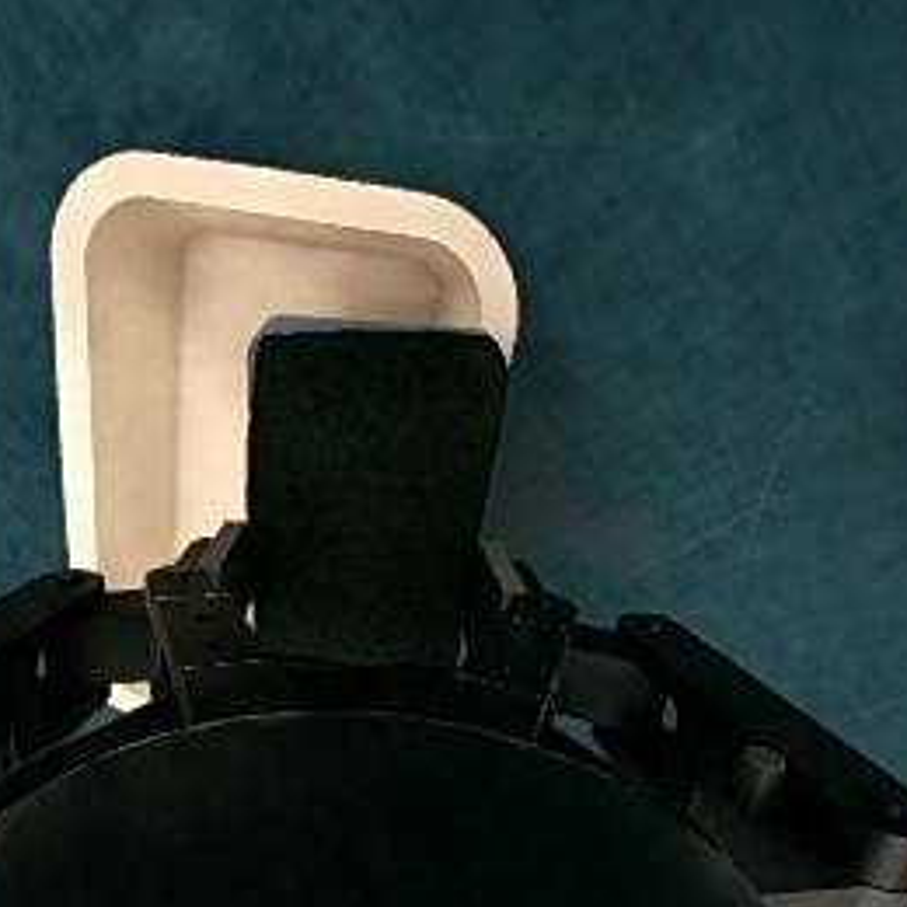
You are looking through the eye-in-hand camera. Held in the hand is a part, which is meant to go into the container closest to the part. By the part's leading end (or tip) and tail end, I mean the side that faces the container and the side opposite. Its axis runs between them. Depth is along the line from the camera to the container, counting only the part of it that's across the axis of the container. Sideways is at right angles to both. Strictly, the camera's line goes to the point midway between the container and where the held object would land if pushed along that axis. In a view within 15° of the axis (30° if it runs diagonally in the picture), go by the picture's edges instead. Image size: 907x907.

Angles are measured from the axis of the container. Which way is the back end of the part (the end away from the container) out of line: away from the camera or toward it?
Away from the camera
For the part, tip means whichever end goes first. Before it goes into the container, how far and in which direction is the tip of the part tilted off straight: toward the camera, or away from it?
2° toward the camera
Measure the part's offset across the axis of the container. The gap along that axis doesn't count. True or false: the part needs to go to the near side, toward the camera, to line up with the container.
False
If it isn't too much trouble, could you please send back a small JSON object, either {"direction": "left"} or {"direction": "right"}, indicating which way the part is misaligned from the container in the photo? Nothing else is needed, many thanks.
{"direction": "right"}
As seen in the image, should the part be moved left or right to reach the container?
Left
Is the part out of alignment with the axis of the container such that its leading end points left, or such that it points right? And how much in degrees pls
8 degrees left
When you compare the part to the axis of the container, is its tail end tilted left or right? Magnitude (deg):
8 degrees right
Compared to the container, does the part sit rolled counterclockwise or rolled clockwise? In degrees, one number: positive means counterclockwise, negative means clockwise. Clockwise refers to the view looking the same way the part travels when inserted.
4
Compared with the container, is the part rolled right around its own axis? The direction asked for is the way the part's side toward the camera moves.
No
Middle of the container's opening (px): [256, 515]
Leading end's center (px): [361, 528]
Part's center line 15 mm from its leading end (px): [360, 558]
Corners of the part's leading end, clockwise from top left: [260, 310], [501, 328], [434, 683], [263, 669]
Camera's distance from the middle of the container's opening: 20.2 cm
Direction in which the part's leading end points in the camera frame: [0.05, -0.57, 0.82]
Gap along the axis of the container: 0.011 m
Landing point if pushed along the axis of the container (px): [367, 511]
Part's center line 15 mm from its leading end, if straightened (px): [353, 553]
